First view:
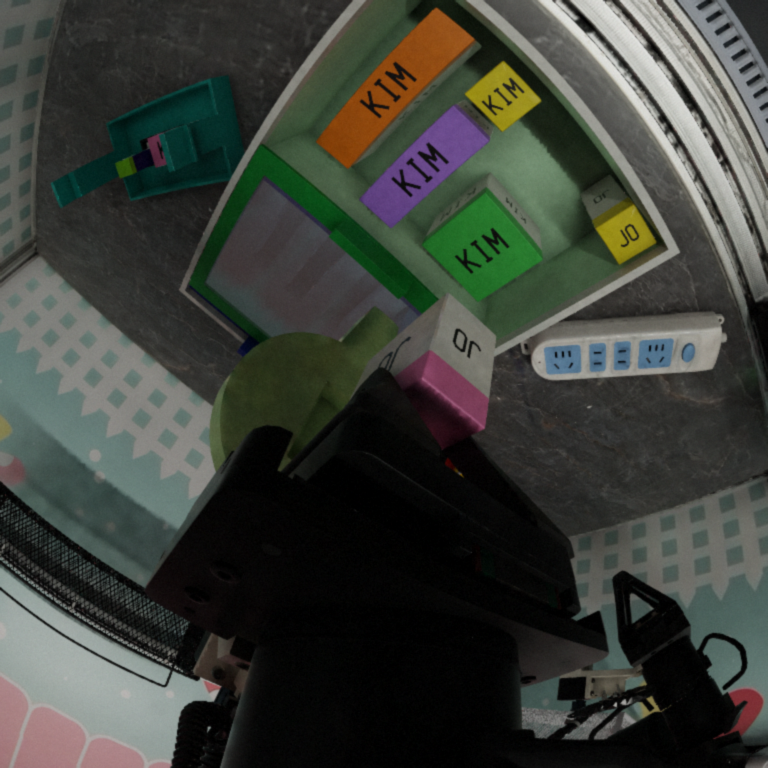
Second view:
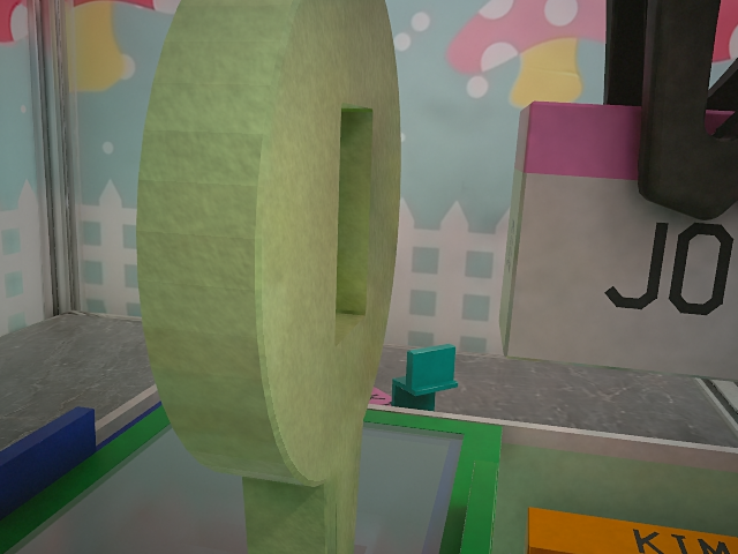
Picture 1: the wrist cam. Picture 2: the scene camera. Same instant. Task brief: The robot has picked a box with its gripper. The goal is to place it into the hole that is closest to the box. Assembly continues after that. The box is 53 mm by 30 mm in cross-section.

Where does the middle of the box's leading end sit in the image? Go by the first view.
(375, 415)
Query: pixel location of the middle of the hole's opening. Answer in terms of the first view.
(330, 432)
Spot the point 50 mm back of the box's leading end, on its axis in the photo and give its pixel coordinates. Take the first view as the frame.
(448, 365)
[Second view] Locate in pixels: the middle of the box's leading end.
(512, 226)
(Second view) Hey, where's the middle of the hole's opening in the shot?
(355, 221)
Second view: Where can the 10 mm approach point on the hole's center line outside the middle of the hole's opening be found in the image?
(395, 224)
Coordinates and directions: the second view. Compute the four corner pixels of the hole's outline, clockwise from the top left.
(341, 101), (373, 109), (365, 314), (334, 347)
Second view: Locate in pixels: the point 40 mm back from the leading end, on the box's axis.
(699, 240)
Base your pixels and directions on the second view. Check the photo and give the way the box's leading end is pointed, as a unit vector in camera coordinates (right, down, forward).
[-0.99, -0.09, 0.13]
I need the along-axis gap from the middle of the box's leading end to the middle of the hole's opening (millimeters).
37 mm
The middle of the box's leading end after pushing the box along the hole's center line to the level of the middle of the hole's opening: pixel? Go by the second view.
(352, 216)
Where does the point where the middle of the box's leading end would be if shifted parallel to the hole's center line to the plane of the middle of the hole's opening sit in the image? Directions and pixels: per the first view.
(333, 437)
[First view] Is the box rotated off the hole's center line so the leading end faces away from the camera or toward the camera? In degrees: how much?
Away, 1.0°
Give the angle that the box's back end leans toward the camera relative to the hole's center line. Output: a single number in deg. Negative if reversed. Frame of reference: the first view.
1.0
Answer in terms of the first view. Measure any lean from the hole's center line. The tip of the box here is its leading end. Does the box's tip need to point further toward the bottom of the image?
No
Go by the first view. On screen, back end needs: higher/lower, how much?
Lower, 4.4°
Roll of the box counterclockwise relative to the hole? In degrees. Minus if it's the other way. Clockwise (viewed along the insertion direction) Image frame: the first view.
-0.3
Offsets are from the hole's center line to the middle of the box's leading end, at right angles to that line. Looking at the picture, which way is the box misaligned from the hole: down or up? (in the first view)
Down
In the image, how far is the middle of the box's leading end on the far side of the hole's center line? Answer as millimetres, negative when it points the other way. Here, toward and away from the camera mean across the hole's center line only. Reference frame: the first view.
0
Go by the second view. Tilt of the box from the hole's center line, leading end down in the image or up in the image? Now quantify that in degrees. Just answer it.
Up, 0.9°
